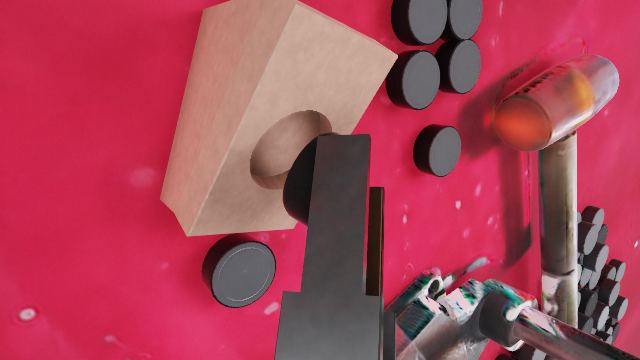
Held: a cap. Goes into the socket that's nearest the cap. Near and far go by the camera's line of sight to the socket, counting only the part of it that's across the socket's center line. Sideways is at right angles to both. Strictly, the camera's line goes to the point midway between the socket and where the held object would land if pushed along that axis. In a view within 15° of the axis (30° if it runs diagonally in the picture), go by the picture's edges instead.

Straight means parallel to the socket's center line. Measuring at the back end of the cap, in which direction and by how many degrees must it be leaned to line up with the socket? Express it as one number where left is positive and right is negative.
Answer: +16°
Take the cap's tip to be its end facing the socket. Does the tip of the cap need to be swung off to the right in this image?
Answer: Yes.
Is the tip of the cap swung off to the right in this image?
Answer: No.
